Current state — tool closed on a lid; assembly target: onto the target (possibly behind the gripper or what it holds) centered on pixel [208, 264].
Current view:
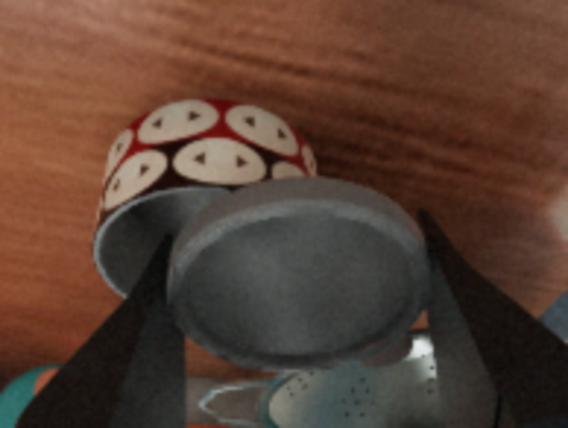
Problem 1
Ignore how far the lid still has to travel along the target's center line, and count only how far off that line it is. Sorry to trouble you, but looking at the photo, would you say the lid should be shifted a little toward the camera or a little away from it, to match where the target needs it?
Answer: away

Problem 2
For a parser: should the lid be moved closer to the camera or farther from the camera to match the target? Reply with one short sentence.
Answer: It should be moved farther from the camera.

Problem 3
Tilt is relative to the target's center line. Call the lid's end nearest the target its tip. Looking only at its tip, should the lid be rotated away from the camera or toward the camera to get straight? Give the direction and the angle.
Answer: Toward the camera, 7°

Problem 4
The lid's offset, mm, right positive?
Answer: 24 mm

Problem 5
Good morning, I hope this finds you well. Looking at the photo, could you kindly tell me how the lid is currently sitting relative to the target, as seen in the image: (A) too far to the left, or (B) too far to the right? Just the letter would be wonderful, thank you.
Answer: B

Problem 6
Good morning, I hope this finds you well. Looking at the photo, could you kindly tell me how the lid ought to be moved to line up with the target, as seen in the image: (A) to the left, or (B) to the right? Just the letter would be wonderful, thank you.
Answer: A
